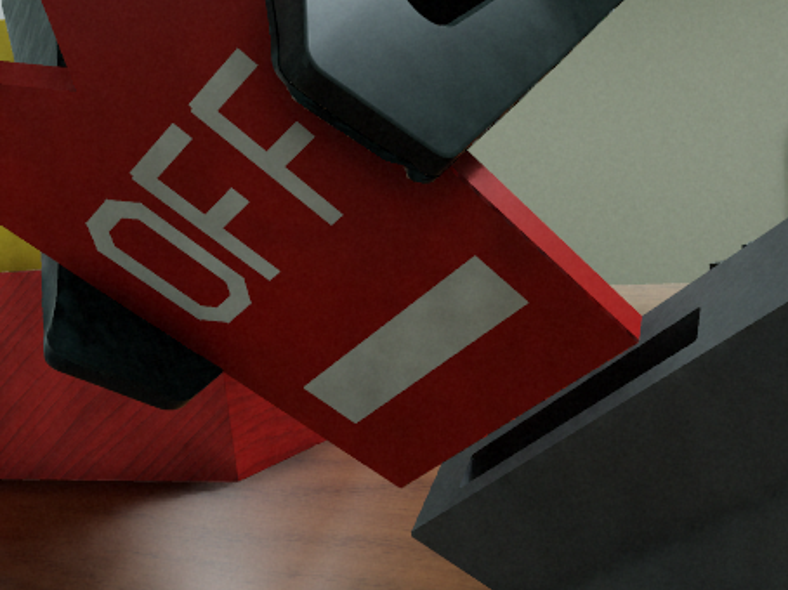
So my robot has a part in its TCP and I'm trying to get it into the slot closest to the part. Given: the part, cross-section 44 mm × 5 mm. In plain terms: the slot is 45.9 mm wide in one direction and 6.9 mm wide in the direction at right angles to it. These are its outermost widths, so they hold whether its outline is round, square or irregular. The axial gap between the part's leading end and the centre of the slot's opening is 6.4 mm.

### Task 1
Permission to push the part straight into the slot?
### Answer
No. Tilt the part's back end 4° away from the camera, pivoting on its leading end. Move the part 5 mm up in the image and 2 mm away from the camera. Then guide it straight in.
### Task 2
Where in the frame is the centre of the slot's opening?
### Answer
[570, 404]
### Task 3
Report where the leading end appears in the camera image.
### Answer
[513, 409]
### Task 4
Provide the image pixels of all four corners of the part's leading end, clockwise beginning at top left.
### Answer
[411, 462], [643, 315], [640, 342], [400, 490]
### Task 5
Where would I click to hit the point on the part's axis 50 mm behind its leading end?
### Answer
[151, 126]
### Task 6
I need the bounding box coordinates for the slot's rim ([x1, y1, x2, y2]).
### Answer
[458, 305, 700, 489]
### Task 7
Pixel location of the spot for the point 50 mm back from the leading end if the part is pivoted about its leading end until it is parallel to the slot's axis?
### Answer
[157, 127]
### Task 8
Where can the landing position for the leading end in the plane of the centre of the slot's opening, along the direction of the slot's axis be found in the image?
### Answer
[549, 437]
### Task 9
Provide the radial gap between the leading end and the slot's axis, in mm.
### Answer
5 mm
